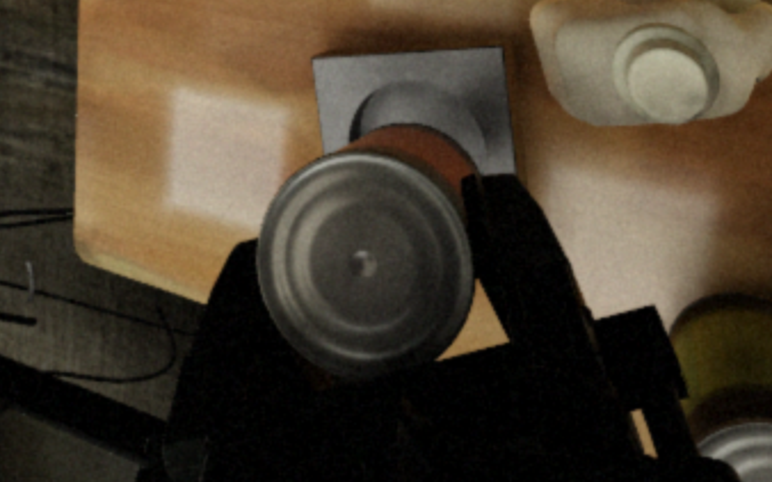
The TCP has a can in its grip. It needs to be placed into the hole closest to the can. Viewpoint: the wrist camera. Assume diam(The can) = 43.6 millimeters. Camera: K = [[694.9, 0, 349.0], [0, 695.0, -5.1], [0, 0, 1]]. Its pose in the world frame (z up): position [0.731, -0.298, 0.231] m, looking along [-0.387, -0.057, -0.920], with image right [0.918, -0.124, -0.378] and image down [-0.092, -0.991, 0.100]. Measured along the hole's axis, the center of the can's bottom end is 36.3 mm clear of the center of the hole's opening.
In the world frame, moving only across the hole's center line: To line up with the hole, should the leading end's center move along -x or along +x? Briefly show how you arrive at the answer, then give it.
Move right ≈ -9.1 mm, along [0.99, -0.13, 0.00]
Move toward the bottom of the picture ≈ -1.8 mm, along [-0.13, -0.99, 0.00]
x: -9.1 × 0.99 + -1.8 × -0.13 = -8.8 mm
Answer: -x
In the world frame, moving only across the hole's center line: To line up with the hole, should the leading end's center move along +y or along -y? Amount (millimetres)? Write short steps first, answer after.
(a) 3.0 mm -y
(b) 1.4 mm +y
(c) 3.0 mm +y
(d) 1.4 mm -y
Move right ≈ -9.1 mm, along [0.99, -0.13, 0.00]
Move toward the bottom of the picture ≈ -1.8 mm, along [-0.13, -0.99, 0.00]
y: -9.1 × -0.13 + -1.8 × -0.99 = 3.0 mm
Answer: c
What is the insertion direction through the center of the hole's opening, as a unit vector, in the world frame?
[0.00, 0.00, -1.00]
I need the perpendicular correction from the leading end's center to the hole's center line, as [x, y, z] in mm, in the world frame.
[-8.8, 3.0, 0.0]
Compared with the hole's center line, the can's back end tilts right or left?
right
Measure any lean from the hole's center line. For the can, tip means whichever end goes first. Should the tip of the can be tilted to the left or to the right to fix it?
The tip should be tilted to the right.
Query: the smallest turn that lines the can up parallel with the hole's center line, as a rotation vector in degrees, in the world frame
[10, -10, 0]
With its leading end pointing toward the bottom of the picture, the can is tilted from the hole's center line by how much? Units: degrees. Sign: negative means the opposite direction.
+11
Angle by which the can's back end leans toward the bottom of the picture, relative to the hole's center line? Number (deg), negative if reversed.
-11
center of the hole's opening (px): (414,150)
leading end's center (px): (407,201)
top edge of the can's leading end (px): (410,122)
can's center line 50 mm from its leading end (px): (372,249)
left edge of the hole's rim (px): (348,142)
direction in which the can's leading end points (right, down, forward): [0.23, 0.09, 0.97]
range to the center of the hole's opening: 23.6 cm
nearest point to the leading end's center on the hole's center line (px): (377,190)
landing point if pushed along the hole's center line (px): (441,159)
